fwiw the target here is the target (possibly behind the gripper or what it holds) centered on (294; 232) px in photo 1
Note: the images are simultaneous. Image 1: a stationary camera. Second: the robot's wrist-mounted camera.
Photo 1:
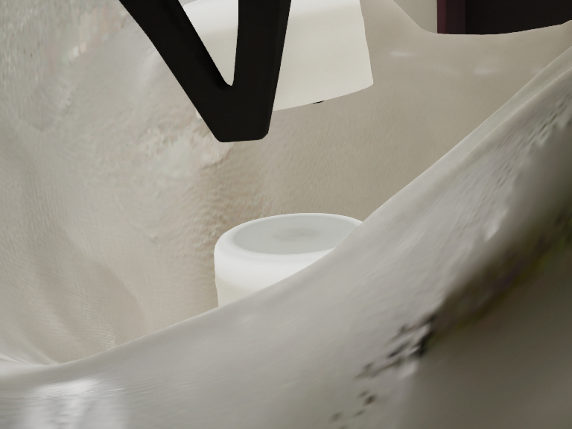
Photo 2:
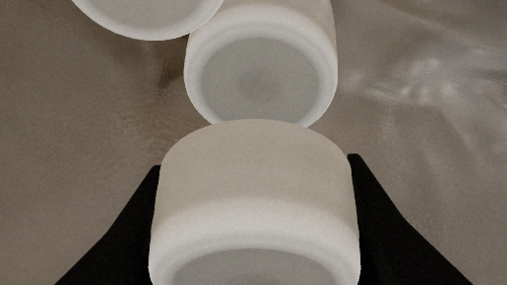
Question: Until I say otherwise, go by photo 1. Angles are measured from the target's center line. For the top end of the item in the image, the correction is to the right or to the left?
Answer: right
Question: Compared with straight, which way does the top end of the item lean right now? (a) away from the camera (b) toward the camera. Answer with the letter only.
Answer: a
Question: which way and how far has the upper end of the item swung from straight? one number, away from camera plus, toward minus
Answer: +1.5°
